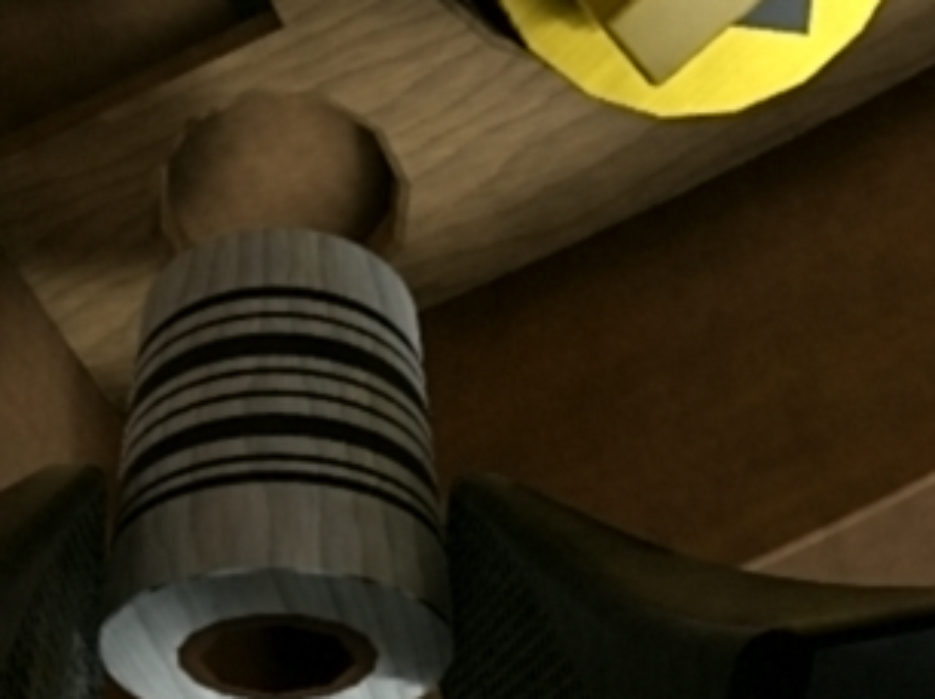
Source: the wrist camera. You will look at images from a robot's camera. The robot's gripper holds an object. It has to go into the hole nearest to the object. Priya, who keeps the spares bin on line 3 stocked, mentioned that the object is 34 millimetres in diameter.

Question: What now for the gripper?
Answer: Tilt the object's rear end 11 degrees to the near side, pivoting on its leading end. Shift the object 2 mm to the far side. Then push it straight in.
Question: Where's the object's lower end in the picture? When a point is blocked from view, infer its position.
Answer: (278, 330)
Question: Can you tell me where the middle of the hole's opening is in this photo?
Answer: (279, 210)
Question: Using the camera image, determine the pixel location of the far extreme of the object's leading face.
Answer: (277, 418)
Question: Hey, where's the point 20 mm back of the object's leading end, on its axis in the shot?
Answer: (277, 456)
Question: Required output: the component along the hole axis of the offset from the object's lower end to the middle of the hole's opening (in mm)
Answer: 37
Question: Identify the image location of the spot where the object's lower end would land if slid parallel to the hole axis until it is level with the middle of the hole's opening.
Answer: (280, 197)
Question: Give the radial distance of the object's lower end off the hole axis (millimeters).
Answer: 2
